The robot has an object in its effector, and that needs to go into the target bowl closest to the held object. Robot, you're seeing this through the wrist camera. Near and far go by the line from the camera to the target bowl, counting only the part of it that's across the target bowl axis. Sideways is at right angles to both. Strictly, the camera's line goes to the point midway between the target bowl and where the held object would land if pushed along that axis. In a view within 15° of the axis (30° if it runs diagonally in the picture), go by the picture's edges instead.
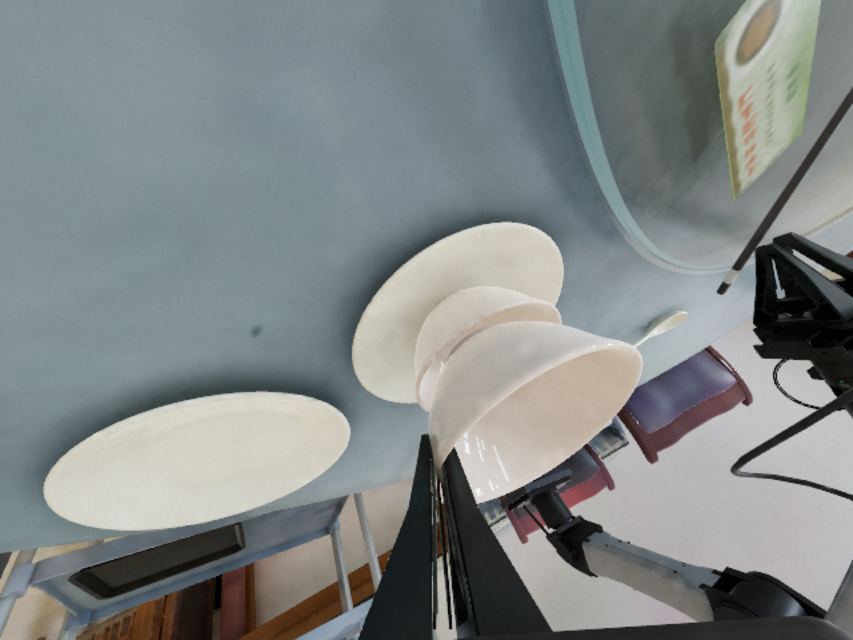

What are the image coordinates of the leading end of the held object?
[480, 358]
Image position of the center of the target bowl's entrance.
[491, 366]
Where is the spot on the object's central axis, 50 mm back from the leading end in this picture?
[535, 428]
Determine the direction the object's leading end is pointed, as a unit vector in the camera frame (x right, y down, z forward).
[-0.38, -0.57, 0.73]
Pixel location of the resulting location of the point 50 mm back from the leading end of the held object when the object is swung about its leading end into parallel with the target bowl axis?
[534, 433]
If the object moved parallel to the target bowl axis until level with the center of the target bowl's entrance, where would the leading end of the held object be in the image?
[476, 352]
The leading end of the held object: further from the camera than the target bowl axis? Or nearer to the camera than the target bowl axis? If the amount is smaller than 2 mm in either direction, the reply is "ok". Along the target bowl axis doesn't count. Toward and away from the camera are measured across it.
nearer
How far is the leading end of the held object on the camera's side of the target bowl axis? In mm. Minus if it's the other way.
27
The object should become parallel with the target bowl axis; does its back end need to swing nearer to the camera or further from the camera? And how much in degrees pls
further, 6°
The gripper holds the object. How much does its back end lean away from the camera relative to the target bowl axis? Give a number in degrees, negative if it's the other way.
-6
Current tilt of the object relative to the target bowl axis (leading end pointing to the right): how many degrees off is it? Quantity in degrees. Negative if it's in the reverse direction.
-2
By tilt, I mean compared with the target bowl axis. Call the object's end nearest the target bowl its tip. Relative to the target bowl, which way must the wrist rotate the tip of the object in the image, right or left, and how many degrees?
Right, 2 degrees
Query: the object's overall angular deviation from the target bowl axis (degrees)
6°
